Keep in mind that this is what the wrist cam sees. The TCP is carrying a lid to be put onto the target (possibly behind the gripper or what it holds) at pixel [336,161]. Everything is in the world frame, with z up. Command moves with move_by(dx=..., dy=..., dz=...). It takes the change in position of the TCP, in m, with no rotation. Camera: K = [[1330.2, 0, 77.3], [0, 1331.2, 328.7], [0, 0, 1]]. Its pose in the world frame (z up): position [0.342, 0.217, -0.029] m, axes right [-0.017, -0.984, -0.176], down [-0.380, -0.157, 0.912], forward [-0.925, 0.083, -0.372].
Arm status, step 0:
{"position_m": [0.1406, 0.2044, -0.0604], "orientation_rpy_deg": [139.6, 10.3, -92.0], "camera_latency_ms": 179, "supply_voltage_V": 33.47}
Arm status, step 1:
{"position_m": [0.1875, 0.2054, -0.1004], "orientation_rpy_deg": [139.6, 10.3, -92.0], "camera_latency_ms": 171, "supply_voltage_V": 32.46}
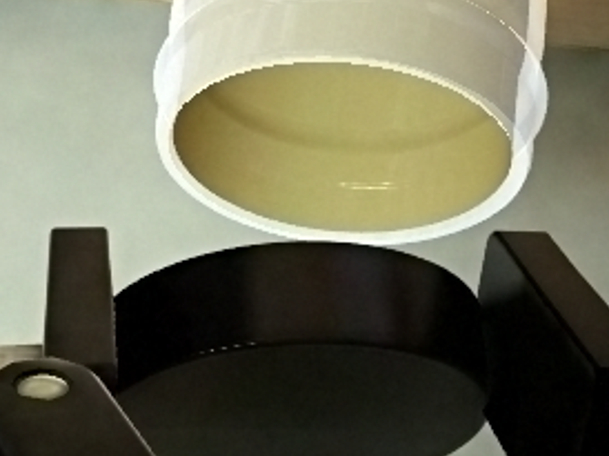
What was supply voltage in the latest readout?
32.46 V

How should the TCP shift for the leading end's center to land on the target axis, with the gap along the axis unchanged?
move_by(dx=0.0180, dy=-0.0026, dz=0.0000)
